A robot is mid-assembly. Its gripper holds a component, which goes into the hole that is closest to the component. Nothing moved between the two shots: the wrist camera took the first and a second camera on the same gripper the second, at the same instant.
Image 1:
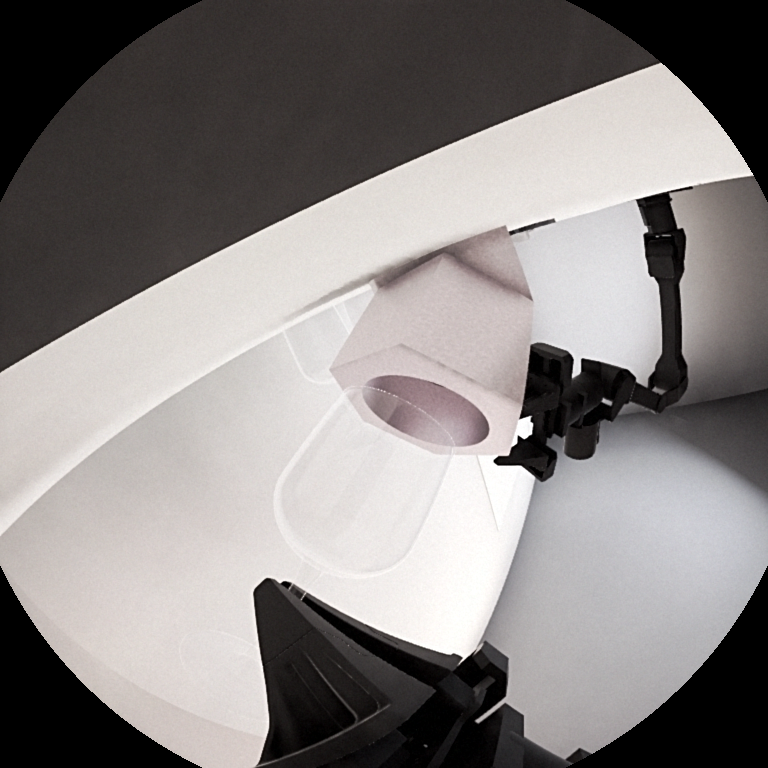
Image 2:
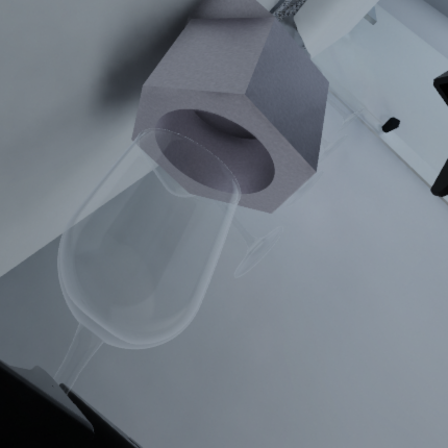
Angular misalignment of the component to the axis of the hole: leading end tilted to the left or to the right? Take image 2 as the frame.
right

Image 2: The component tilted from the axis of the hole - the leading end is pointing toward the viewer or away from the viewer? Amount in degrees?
4° toward

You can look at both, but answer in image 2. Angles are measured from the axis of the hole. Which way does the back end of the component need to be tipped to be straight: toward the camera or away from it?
The back end needs to be tipped toward the camera.

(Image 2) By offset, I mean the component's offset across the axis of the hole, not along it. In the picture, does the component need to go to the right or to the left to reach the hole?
It needs to go to the right.

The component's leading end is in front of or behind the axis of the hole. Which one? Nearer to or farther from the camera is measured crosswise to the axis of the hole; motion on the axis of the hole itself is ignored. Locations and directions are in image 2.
behind

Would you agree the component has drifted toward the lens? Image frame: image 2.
No
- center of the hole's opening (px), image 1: (423, 416)
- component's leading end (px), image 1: (397, 425)
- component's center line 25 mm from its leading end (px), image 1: (368, 476)
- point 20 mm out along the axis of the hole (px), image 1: (408, 457)
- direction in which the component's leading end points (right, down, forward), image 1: [0.48, -0.76, 0.44]
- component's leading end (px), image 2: (186, 168)
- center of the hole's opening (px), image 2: (211, 154)
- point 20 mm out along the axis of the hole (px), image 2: (195, 192)
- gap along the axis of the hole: 9.2 mm
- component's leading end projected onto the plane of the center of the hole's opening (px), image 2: (194, 152)
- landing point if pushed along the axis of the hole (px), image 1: (404, 408)
